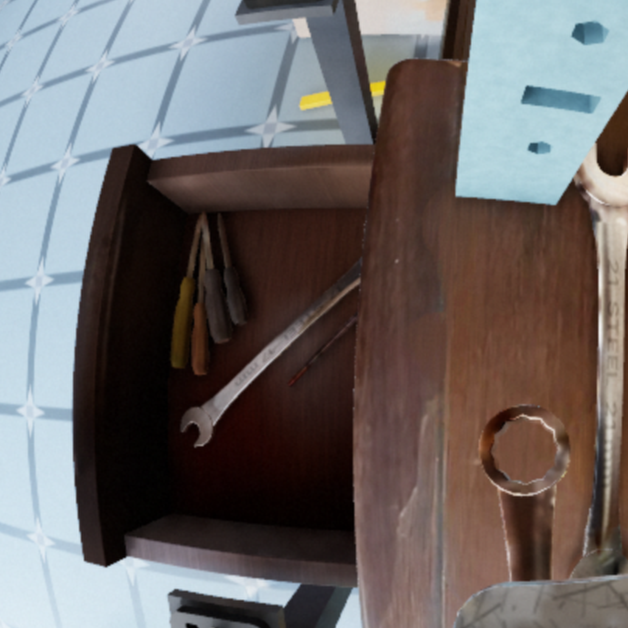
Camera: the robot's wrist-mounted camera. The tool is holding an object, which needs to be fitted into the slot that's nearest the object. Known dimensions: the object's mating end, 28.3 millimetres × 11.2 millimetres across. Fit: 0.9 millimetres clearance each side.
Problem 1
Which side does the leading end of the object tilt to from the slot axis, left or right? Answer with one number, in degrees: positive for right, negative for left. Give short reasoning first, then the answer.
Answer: Leading end at (523, 406)
50 mm back along its center line: (529, 557)
If it were straight, that would be at (518, 550)
The difference has a component of 11.9 px right
At about 3.0 px/mm, that's 11.9 / 3.0 = 4.0 mm
Its tail end leans asin(4.0 / 50) = 5° that way, so its leading end points left
Final answer: -5
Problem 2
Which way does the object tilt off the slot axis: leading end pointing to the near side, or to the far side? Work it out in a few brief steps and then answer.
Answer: If it were straight, the object would be seen about 91° from end-on
It's seen about 80° from end-on
Its tail end leans 91 - 80 = 11° to the near side, so its leading end points to the far side
Final answer: Far side
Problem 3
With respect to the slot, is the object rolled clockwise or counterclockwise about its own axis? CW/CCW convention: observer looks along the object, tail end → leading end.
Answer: Counterclockwise
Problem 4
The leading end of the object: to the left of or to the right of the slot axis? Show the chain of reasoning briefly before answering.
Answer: Leading end at (523, 406), slot at (560, 99)
Gap along the axis ≈ 118.7 mm
Pushed straight in, it lands at (533, 98)
Its miss has a component of 27.4 px left
Scale that way ≈ 2.55 px/mm
Offset = 27.4 / 2.55 = 10.7 mm
Final answer: Left
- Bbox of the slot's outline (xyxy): [520, 85, 602, 114]
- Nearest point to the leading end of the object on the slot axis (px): (555, 407)
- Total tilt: 12°
